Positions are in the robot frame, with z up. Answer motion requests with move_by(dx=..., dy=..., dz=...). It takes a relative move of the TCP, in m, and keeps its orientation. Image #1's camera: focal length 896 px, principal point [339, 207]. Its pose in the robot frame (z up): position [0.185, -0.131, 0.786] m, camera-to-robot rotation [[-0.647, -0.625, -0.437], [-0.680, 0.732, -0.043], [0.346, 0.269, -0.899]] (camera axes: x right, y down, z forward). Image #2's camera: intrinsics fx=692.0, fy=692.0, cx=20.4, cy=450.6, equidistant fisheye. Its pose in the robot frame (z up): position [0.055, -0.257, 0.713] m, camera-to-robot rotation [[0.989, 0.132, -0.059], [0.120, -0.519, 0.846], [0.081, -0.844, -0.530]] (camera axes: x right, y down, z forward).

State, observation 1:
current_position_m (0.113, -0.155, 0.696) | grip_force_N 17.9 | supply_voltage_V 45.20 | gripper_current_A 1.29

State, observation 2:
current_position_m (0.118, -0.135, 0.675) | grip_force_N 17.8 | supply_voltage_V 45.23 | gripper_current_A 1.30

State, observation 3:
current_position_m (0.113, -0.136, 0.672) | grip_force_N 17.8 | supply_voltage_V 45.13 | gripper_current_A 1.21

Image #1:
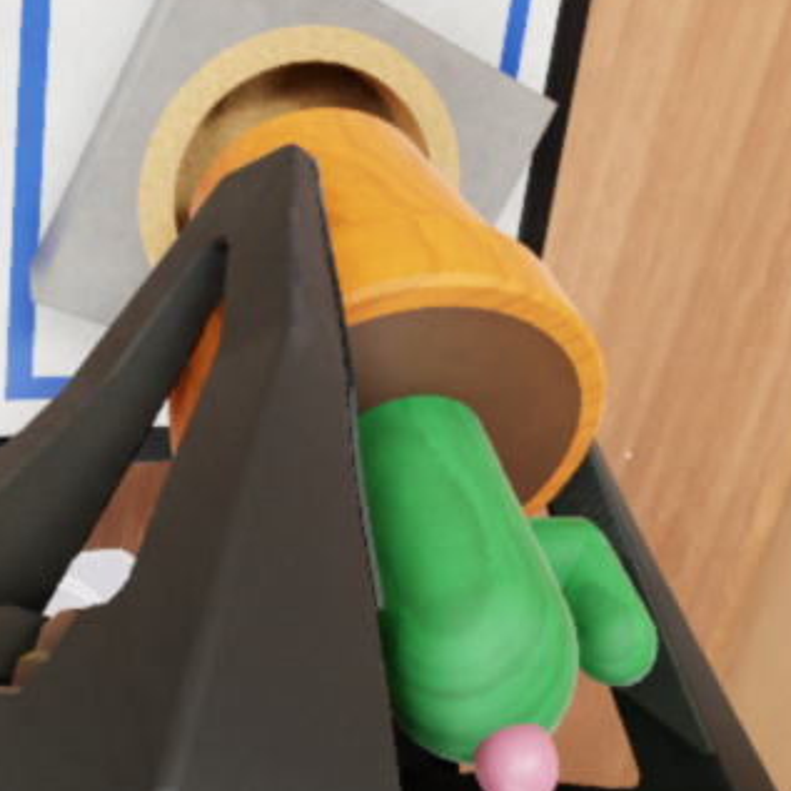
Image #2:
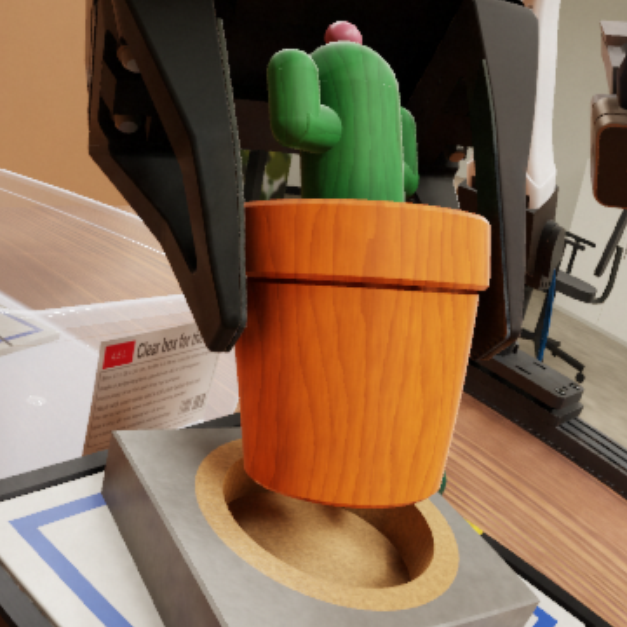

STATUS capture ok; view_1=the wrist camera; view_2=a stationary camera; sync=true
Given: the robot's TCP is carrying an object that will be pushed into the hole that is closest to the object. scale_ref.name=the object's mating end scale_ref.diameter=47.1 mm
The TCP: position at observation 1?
(0.113, -0.155, 0.696)
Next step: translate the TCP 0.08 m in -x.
move_by(dx=-0.080, dy=0.000, dz=0.000)
